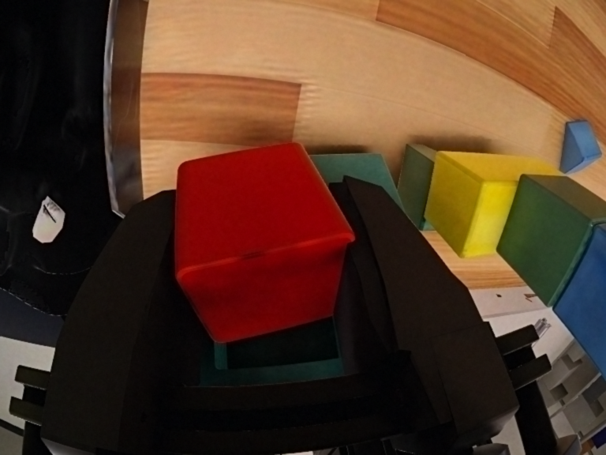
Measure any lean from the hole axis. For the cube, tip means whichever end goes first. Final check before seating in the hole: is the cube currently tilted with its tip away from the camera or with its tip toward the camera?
It is tilted with its tip 12° toward the camera.

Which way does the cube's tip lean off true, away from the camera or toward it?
Toward

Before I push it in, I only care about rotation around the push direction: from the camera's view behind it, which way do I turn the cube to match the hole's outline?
Clockwise

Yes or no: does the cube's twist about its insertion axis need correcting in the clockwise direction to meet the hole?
Yes

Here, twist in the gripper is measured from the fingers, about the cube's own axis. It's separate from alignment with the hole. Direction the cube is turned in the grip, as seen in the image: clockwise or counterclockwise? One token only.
counterclockwise

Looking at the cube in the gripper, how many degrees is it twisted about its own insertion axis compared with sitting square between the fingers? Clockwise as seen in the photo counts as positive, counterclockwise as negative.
-10°

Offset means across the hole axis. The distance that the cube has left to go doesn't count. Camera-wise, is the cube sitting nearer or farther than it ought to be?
farther

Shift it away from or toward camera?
Toward

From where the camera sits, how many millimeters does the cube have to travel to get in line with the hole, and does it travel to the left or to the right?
2.7 mm, to the right

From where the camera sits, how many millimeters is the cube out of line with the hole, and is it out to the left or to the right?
2.7 mm, to the left
